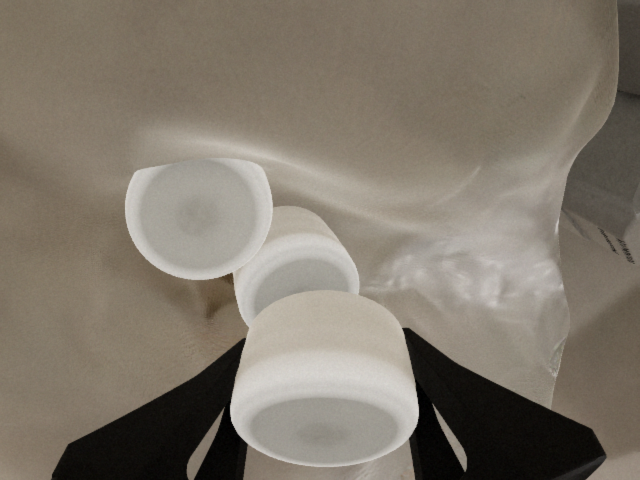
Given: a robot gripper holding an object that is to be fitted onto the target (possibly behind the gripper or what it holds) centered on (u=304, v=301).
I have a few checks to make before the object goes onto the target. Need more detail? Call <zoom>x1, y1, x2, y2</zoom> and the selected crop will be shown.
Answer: <zoom>160, 190, 450, 480</zoom>
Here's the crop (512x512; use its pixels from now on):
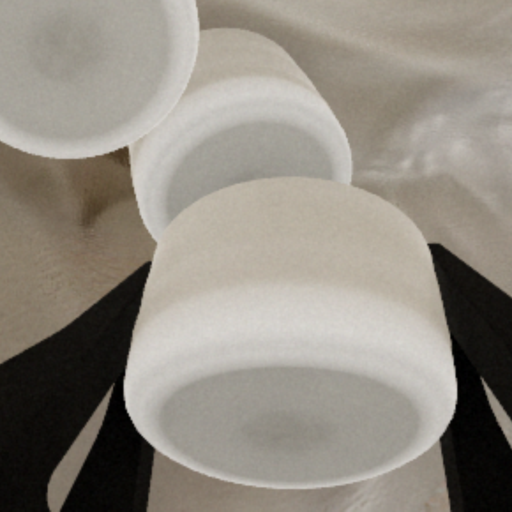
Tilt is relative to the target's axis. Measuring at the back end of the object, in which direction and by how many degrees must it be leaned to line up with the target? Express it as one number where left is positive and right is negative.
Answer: -18°
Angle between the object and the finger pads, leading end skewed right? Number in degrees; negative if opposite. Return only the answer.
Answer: 1
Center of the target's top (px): (254, 197)
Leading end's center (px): (292, 287)
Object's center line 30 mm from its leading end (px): (289, 425)
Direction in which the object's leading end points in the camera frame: [0.03, -0.47, 0.88]
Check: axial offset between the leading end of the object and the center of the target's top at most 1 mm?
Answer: No
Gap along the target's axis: 30.1 mm
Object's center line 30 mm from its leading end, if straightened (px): (352, 415)
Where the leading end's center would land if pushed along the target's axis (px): (251, 196)
